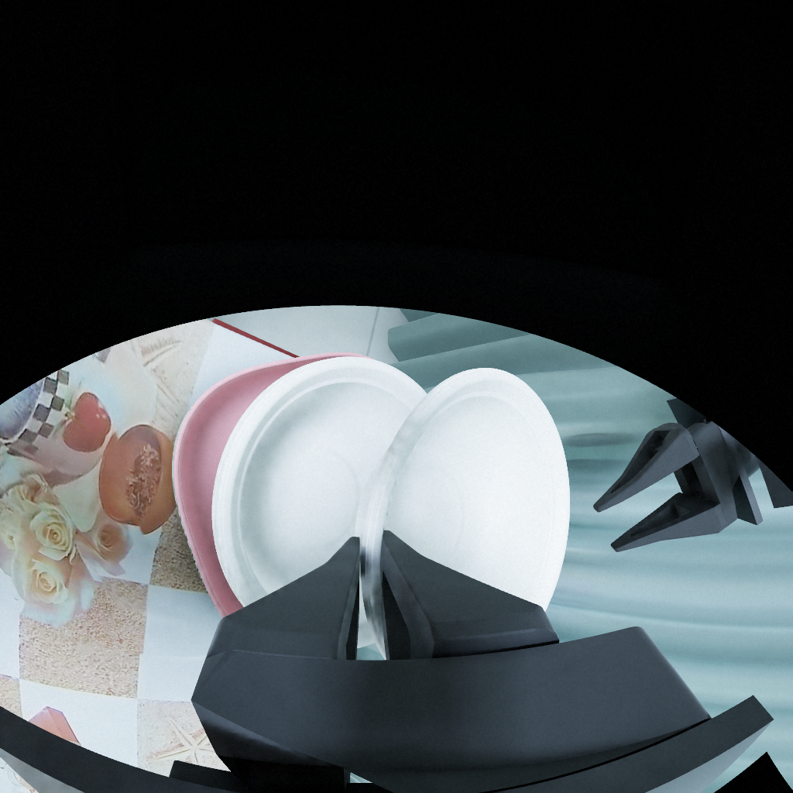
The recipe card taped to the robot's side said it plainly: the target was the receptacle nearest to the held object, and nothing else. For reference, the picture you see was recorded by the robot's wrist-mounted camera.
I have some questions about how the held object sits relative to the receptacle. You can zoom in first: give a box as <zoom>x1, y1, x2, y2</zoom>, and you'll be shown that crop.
<zoom>130, 260, 610, 740</zoom>
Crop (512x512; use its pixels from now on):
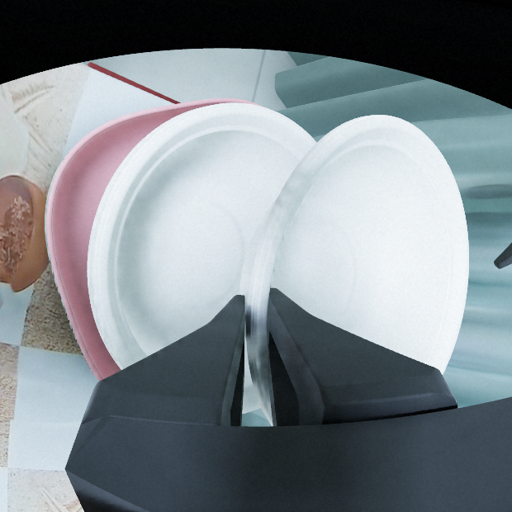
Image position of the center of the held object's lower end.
(313, 280)
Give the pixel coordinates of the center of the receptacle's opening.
(253, 265)
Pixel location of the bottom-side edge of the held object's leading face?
(297, 363)
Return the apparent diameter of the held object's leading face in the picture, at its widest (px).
173 px
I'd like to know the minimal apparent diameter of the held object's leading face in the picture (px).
120 px
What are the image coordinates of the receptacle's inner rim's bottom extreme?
(226, 408)
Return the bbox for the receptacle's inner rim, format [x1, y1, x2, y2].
[108, 115, 349, 406]
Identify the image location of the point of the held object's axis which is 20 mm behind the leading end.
(348, 286)
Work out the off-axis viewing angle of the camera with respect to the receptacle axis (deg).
40°
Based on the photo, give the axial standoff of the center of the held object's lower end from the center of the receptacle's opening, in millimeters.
9 mm
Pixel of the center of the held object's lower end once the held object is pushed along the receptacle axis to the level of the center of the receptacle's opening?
(299, 277)
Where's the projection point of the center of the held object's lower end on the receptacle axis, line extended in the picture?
(267, 268)
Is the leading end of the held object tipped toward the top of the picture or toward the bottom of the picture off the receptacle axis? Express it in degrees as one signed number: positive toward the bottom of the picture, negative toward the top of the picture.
-1
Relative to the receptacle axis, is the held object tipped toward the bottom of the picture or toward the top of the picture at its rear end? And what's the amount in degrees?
Down, 1°
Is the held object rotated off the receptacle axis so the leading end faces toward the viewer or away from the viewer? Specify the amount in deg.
Away, 1°
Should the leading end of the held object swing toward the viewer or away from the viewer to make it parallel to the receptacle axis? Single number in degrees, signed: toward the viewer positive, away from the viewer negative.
1
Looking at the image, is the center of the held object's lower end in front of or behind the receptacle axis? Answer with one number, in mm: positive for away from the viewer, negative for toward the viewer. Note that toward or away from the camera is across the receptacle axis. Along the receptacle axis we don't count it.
28
